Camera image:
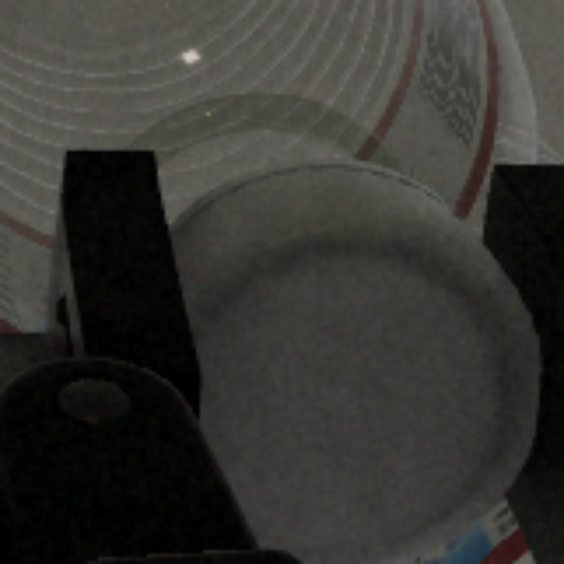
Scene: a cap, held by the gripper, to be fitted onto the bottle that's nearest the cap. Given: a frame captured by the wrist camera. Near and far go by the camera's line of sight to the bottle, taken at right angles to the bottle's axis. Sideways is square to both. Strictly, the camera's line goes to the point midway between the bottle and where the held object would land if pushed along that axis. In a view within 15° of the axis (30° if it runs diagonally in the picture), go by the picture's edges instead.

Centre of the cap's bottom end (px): (314, 332)
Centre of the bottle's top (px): (253, 266)
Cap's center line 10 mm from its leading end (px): (338, 378)
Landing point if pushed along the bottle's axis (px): (282, 258)
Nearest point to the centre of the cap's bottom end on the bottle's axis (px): (283, 341)
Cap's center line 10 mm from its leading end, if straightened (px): (338, 388)
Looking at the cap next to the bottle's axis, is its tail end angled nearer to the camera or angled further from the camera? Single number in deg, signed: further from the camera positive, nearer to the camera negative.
-4.4
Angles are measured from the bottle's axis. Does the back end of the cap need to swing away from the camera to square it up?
Yes
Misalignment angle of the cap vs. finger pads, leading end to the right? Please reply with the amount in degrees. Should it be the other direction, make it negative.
-0.2
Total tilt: 4.6 degrees
